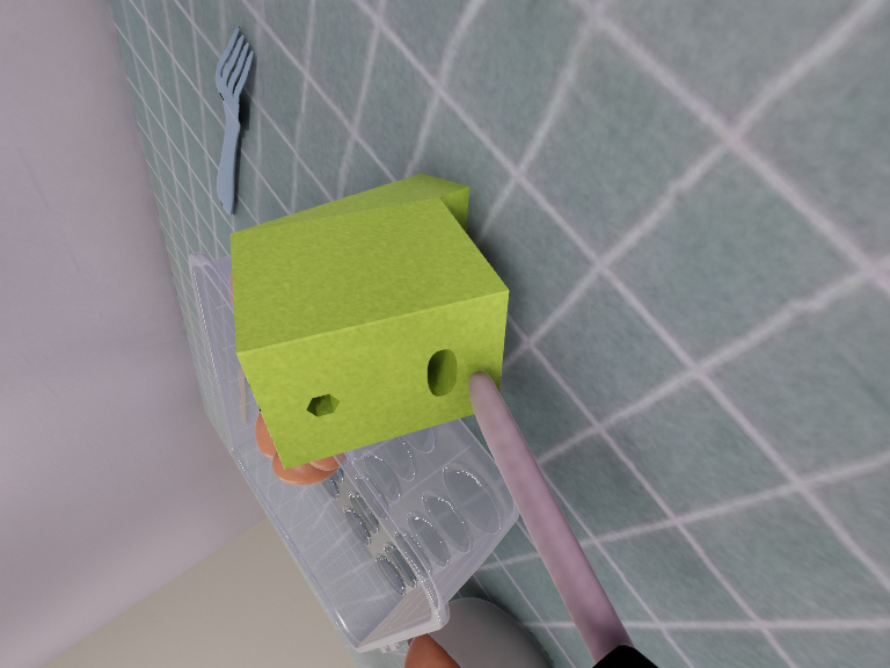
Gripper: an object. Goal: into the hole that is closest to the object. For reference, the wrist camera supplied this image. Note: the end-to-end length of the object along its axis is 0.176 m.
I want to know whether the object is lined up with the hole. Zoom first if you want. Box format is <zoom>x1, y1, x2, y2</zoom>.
<zoom>370, 300, 600, 530</zoom>
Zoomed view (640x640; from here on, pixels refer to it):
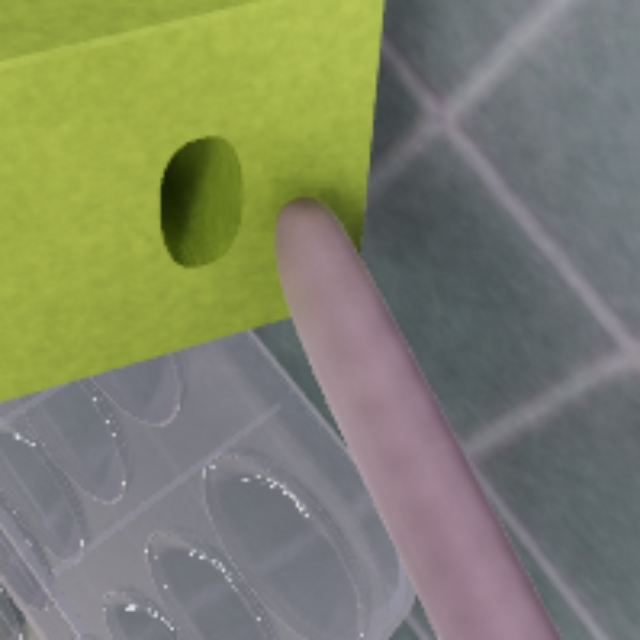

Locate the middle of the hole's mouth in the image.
(201, 204)

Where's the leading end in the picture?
(291, 219)

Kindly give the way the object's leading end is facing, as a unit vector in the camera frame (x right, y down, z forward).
[-0.29, -0.60, 0.75]

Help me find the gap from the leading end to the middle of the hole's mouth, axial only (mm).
2.0

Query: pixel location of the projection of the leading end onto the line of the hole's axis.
(208, 218)

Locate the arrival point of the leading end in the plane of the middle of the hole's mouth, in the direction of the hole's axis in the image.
(284, 205)

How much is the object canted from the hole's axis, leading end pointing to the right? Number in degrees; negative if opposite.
1

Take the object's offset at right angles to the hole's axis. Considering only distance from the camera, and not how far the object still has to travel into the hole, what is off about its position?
It is too far from the camera

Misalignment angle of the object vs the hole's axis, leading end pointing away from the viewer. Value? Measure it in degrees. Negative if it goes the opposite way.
4
